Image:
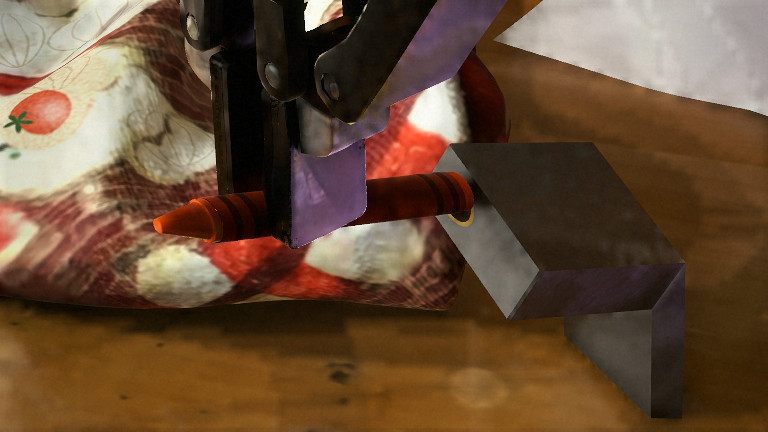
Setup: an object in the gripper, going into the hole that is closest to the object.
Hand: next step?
Swing the object's back end 3 degrees toward the top of the picture and 4 degrees further from the camera, pivoting on its leading end. Shift the object 2 mm toward the bottom of the picture and 5 mm further from the camera. Then guide it straight in.
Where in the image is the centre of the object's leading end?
(460, 190)
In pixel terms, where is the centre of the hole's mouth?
(455, 199)
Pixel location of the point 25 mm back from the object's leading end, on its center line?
(383, 199)
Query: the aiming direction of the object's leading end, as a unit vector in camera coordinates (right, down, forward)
[0.72, -0.09, 0.69]
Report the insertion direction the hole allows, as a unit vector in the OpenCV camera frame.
[0.77, -0.03, 0.64]
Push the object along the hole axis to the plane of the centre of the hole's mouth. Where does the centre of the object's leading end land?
(470, 190)
